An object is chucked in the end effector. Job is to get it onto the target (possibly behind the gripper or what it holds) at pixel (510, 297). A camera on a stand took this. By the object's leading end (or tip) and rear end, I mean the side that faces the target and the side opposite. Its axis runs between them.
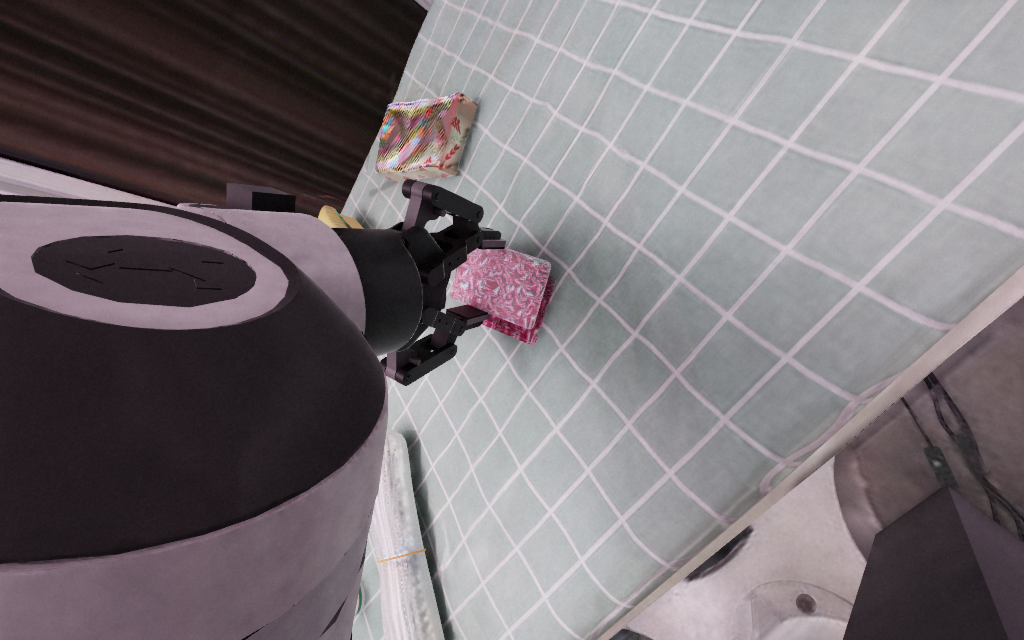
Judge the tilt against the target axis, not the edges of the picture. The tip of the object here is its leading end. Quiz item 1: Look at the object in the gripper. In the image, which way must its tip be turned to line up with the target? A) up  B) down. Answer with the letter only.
B
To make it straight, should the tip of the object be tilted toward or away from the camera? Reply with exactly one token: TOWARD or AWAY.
TOWARD
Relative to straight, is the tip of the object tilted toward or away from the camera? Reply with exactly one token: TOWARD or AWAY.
AWAY
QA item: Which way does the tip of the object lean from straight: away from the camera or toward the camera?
The tip leans 18° away from the camera.
